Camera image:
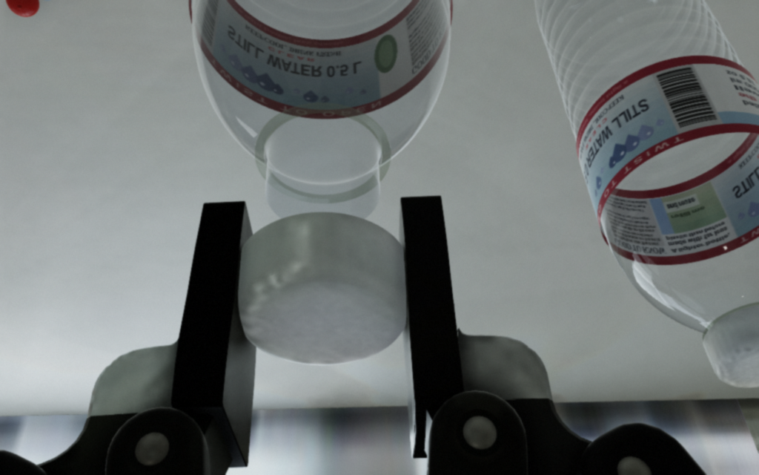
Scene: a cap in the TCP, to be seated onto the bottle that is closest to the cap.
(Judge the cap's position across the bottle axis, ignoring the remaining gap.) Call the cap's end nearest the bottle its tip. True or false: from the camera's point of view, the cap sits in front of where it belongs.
True

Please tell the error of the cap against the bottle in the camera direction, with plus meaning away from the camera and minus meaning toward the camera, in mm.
-6.2 mm
